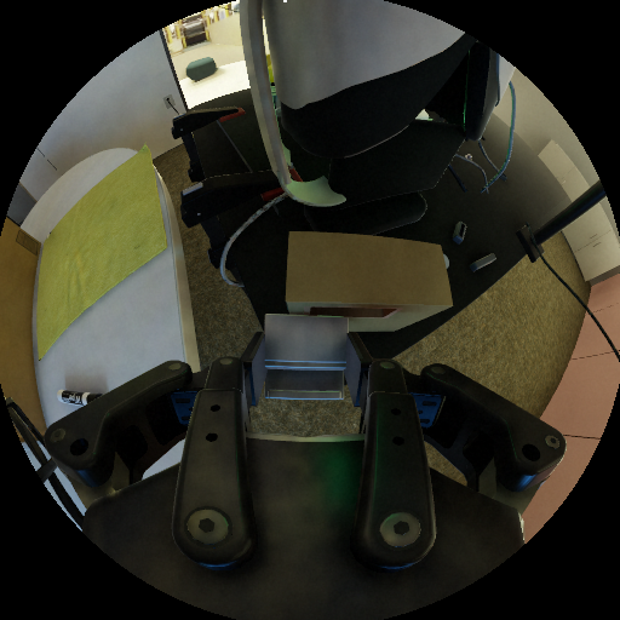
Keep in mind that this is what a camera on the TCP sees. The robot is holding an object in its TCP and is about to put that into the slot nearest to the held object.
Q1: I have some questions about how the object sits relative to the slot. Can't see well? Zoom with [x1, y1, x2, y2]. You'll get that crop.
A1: [180, 220, 470, 510]
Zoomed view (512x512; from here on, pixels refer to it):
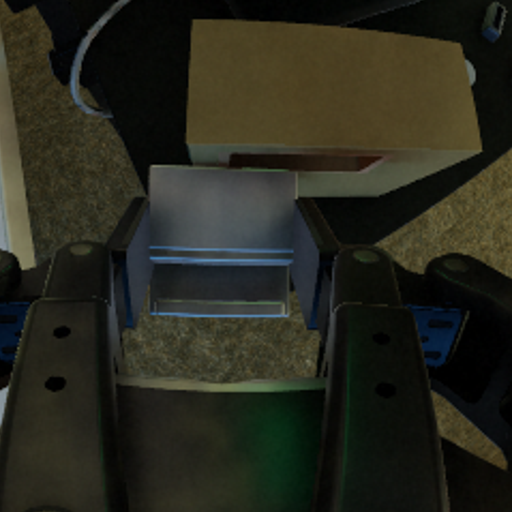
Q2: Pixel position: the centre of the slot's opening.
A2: [303, 163]
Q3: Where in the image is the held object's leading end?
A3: [222, 177]
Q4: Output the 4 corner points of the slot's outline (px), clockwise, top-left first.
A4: [230, 153], [384, 156], [359, 171], [227, 169]
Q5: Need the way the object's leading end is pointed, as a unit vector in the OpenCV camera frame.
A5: [0.01, -0.93, 0.38]
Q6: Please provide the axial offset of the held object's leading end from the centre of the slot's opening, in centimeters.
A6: 0.29 cm
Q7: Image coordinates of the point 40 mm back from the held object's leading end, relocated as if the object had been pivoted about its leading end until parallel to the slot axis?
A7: [221, 308]
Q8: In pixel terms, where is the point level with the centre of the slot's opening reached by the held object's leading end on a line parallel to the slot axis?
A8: [223, 167]
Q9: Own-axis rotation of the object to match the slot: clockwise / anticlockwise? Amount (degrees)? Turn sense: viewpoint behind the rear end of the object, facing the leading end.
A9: anticlockwise, 1°
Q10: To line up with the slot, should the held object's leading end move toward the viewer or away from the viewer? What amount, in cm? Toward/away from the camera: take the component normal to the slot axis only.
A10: Can't tell exactly from this view: somewhere between 1.00 cm toward and 0.10 cm away. I'd look again from closer, or from another side.
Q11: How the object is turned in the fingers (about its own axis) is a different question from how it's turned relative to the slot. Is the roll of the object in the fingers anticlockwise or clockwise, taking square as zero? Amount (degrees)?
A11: clockwise, 2°
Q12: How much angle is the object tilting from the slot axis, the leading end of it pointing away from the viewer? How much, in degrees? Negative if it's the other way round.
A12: 8
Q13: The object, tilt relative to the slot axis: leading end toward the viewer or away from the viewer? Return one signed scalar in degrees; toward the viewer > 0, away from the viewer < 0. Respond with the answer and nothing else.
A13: -8
